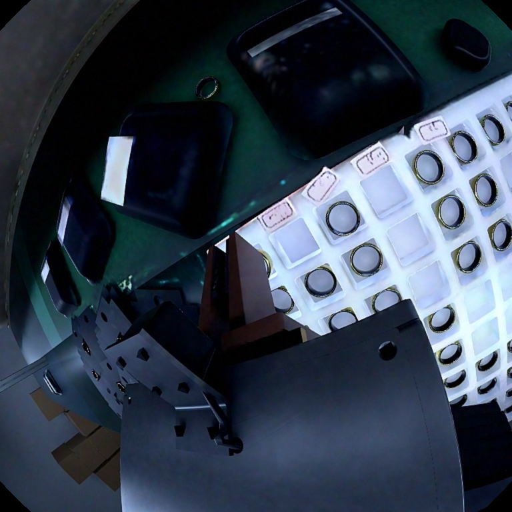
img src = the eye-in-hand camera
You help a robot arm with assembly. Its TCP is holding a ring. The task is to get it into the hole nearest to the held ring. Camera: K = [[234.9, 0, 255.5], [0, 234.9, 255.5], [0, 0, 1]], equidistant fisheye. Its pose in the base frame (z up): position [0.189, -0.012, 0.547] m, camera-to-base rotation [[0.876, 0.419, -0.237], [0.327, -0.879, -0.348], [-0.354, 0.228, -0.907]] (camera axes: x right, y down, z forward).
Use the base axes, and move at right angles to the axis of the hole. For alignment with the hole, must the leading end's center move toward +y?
No
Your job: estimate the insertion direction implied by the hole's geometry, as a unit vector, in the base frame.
[0.00, 0.00, -1.00]
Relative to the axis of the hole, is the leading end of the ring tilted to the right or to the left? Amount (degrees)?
Left, 1°
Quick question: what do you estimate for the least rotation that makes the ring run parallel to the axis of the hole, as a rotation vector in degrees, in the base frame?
[0, -2, 0]
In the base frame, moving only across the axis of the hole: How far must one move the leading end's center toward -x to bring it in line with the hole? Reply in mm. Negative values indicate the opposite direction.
5.3
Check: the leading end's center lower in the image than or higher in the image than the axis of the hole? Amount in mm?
Higher, 6.0 mm
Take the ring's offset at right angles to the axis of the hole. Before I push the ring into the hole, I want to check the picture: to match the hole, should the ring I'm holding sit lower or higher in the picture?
lower
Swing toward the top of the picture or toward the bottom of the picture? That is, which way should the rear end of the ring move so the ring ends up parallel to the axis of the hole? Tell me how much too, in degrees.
Up, 1°
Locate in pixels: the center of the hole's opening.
(253, 266)
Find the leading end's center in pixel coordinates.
(256, 265)
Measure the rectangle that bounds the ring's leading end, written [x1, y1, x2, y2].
[240, 247, 273, 281]
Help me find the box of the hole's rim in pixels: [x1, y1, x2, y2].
[230, 241, 278, 289]
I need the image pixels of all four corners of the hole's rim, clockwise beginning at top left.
(230, 259), (258, 241), (278, 274), (248, 289)
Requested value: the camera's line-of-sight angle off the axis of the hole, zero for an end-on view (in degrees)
27°
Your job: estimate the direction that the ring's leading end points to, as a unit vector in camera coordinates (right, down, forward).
[0.33, -0.24, 0.91]
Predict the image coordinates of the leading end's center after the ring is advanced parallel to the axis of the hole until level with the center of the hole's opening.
(263, 259)
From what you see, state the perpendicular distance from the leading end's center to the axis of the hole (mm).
9.9 mm
